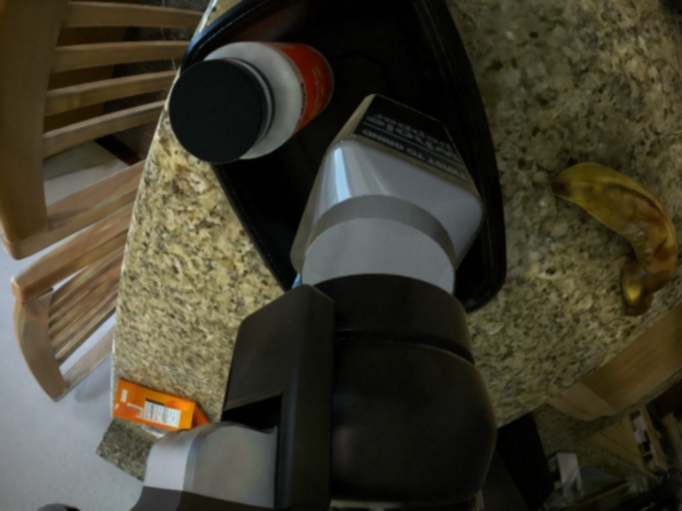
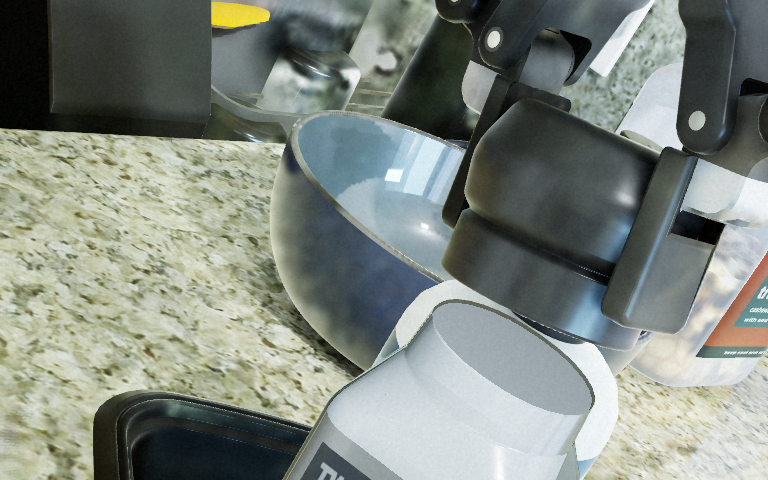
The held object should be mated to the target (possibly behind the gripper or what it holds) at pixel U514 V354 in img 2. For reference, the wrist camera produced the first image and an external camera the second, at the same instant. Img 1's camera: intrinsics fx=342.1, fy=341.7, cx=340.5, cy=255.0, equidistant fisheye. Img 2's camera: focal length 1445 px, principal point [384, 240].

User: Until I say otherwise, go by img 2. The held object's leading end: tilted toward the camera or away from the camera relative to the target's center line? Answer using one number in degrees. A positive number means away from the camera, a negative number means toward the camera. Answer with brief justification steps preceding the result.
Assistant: If it were straight, the held object would be seen about 71° from end-on
It's seen about 82° from end-on
Its rear end leans 82 - 71 = 11° away from the camera, so its leading end points toward the camera
Final answer: -11

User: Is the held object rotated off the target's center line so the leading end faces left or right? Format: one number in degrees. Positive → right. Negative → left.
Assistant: +8

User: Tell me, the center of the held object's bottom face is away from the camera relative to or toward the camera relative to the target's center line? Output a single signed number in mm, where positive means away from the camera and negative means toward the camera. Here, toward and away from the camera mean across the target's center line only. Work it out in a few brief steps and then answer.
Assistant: Img 2: leading end at [535, 306], target at [514, 354]
Img 1: leading end at [373, 332], target at [375, 288]
Let g be the gap along the axis, d the offset away from img 2's camera, and s the offset to the right in img 2
s ≈ -1.9 mm
In img 2 it looks 11.6 mm out along the axis: 0.93 g + 0.37 d = 11.6
In img 1 it looks 11.1 mm out along the axis: 0.63 g + 0.77 d - 0.12 s = 11.1
Solving: g = 10.2 mm, d = 5.8 mm
Final answer: +5.8

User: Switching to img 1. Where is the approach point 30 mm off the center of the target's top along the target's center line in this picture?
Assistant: [363, 380]

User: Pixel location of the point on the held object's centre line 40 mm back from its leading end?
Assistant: [369, 494]

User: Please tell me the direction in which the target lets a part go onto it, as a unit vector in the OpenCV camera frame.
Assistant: [0.16, -0.55, 0.82]

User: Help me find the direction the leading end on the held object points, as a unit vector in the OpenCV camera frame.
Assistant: [0.06, -0.72, 0.69]

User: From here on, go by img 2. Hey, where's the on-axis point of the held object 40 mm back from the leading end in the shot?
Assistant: [608, 143]

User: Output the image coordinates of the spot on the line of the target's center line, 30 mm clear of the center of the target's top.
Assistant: [583, 245]

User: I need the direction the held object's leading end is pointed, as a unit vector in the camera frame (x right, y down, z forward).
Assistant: [-0.39, 0.91, 0.14]

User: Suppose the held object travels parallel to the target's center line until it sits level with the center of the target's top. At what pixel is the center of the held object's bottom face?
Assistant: [512, 342]

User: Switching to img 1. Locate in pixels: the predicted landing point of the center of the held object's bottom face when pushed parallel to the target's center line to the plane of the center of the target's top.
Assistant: [377, 305]

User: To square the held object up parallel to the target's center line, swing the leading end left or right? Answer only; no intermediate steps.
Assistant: Right

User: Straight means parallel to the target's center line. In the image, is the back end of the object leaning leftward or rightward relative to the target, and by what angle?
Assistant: Rightward, 6°
